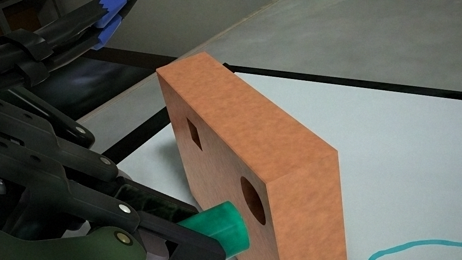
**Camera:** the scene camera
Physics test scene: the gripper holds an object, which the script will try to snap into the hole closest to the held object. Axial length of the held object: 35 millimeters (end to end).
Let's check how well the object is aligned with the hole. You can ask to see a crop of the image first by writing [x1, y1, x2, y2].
[170, 110, 320, 260]
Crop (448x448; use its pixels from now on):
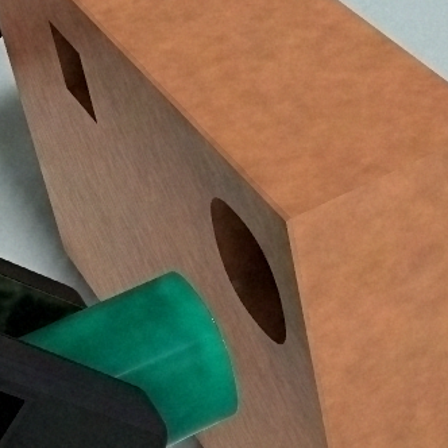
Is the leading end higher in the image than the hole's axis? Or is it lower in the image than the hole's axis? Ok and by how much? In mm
lower, 5.8 mm
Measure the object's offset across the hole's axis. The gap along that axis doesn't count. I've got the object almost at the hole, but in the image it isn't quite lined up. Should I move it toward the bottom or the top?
top
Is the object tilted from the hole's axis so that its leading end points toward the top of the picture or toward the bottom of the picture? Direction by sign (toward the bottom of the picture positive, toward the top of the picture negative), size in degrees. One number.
1
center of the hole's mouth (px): (247, 270)
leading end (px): (204, 341)
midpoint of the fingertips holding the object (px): (77, 425)
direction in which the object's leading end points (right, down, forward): [0.89, -0.35, 0.29]
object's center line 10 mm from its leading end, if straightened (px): (133, 375)
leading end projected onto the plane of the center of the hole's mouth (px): (264, 312)
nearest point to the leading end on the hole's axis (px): (187, 298)
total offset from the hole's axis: 5.9 mm
